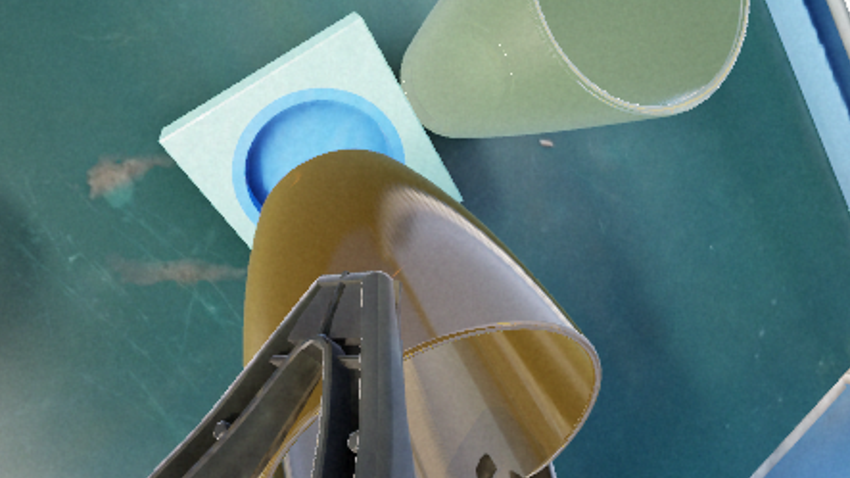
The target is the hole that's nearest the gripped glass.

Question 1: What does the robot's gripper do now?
Tilt the gripped glass's back end 13.0° toward the camera, pivoting on its leading end. Shift the gripped glass 0.0109 m away from the camera. Then slide it straight in.
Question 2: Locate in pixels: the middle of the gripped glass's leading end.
(341, 216)
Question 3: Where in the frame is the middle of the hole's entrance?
(322, 172)
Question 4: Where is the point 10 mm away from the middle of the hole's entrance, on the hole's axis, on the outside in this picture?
(326, 182)
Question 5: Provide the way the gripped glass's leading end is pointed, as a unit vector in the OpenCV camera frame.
[-0.38, -0.59, 0.71]
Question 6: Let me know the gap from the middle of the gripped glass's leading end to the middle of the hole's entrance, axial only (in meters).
0.0618 m
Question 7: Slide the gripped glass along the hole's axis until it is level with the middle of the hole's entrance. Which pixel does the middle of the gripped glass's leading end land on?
(313, 148)
